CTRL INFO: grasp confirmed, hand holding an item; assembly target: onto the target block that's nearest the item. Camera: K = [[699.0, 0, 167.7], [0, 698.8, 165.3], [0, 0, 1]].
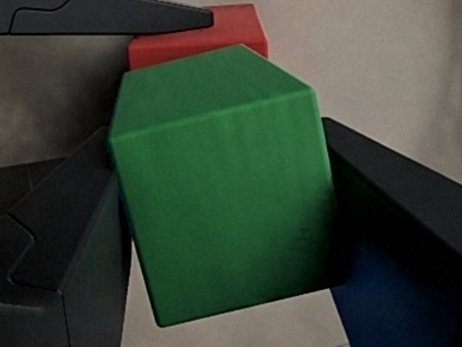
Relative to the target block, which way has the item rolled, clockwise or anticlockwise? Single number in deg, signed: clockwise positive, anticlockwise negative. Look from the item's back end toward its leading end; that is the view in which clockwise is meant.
-10

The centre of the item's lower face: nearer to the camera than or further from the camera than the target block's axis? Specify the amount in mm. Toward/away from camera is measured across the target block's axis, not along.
1 mm further

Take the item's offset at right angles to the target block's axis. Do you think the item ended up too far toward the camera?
No

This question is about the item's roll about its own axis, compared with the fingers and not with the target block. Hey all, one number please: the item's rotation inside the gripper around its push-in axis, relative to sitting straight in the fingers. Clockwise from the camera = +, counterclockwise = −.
-11°

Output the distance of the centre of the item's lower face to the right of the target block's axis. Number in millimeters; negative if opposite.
-1

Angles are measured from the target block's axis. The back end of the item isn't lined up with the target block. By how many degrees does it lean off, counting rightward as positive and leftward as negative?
+6°

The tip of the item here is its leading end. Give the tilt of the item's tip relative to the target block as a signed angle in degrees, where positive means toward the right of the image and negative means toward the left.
-6°

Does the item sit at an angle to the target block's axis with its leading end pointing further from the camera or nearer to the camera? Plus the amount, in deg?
7 degrees further

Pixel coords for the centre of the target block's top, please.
(199, 111)

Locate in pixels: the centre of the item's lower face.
(196, 118)

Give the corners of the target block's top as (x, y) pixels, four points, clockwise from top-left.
(124, 46), (268, 37), (271, 173), (137, 179)

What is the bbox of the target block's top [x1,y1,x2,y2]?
[124, 37, 271, 179]

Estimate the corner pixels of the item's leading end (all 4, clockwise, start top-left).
(121, 72), (243, 42), (269, 162), (152, 191)

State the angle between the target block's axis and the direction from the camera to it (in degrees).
17

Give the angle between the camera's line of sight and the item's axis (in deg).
11

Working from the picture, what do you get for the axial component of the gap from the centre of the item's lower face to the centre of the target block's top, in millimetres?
4

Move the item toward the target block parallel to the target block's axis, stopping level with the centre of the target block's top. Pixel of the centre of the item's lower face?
(197, 113)

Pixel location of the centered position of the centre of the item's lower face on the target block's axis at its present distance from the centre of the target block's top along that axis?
(199, 116)
